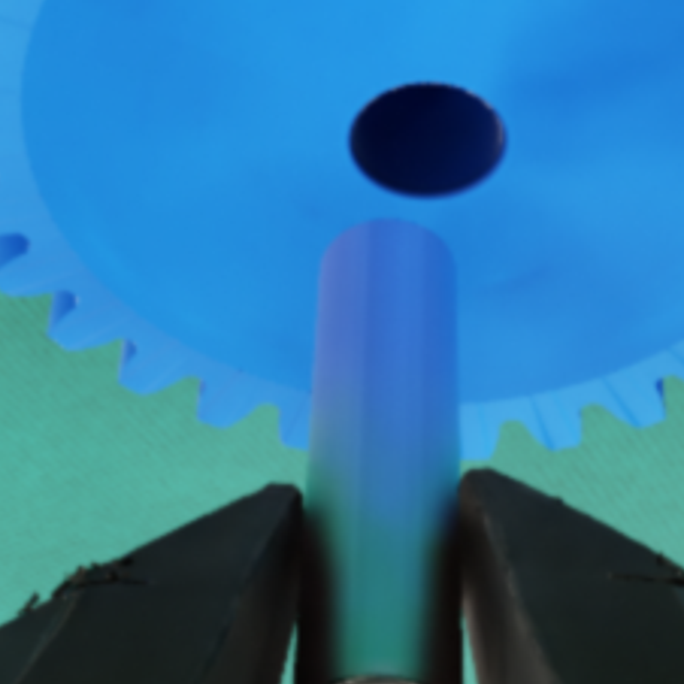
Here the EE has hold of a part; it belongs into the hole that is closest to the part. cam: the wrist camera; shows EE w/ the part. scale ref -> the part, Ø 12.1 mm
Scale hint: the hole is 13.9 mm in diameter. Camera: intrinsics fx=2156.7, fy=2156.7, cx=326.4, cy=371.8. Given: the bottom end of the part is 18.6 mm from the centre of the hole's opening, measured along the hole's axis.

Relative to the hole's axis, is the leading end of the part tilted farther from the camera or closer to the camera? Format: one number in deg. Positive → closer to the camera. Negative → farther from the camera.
-9.1

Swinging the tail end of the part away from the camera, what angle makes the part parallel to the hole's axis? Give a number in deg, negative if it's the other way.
9.1
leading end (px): (388, 271)
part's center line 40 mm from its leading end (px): (380, 599)

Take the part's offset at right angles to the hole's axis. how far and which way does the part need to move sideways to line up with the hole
3.4 mm right

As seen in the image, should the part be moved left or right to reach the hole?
Right
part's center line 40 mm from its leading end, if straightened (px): (380, 652)
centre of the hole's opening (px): (427, 142)

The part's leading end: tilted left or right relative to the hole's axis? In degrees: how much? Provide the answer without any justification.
0.0°
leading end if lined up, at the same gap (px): (426, 286)
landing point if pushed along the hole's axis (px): (391, 128)
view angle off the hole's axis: 42.9°
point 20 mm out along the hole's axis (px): (426, 297)

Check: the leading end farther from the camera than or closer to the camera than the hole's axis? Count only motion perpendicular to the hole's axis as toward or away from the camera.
closer

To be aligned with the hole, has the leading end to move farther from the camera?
yes
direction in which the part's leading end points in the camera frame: [0.04, -0.64, 0.77]
